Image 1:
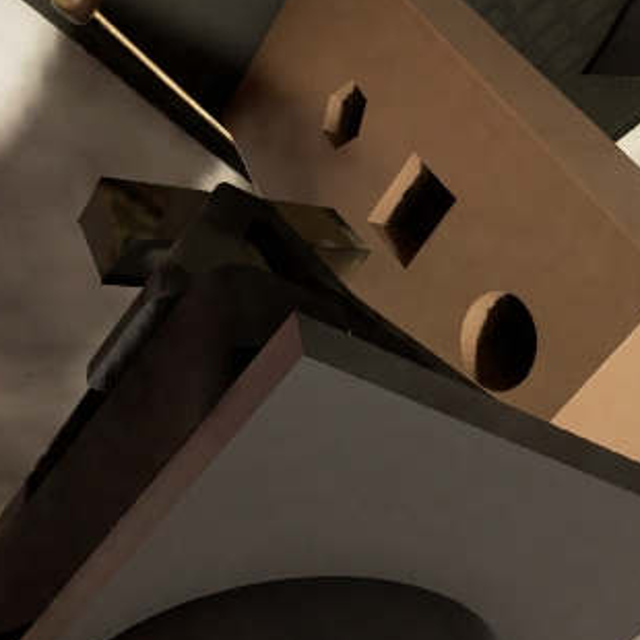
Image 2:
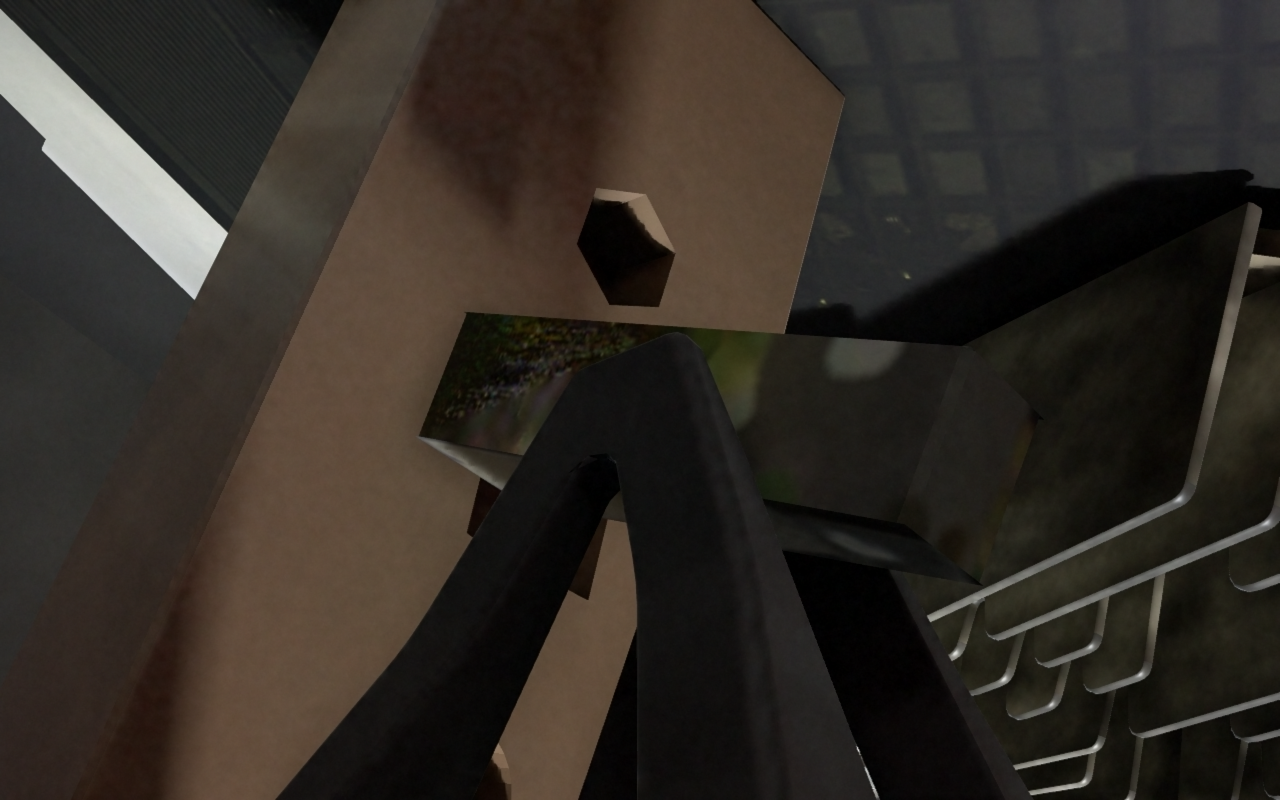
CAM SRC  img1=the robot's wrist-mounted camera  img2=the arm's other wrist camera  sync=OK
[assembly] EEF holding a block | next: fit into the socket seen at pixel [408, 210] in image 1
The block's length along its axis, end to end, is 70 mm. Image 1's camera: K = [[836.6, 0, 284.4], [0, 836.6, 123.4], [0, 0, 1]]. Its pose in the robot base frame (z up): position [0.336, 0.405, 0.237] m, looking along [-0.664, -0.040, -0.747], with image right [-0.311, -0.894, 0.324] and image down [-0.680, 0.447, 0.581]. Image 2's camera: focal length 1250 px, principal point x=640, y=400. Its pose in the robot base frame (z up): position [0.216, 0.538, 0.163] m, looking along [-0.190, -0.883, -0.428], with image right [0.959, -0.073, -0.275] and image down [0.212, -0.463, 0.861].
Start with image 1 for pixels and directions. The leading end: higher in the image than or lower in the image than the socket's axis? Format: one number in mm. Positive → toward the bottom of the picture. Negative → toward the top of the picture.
+14.9
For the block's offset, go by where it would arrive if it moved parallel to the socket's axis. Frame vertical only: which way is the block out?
Toward the bottom
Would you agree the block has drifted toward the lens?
No
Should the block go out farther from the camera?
No
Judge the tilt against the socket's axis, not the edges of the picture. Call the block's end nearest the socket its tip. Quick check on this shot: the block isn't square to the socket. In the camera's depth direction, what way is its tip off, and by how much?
Away from the camera, 11°
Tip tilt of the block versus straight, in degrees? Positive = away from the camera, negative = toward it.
+11°
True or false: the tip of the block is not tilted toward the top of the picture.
False
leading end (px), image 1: x=333, y=256
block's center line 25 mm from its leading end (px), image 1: x=262, y=249
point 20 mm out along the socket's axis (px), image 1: x=346, y=196
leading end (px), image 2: x=492, y=410
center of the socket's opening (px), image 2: x=546, y=496
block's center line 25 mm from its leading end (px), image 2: x=625, y=424
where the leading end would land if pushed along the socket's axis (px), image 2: x=443, y=421
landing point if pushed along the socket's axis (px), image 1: x=366, y=262
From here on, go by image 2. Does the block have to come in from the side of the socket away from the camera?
No
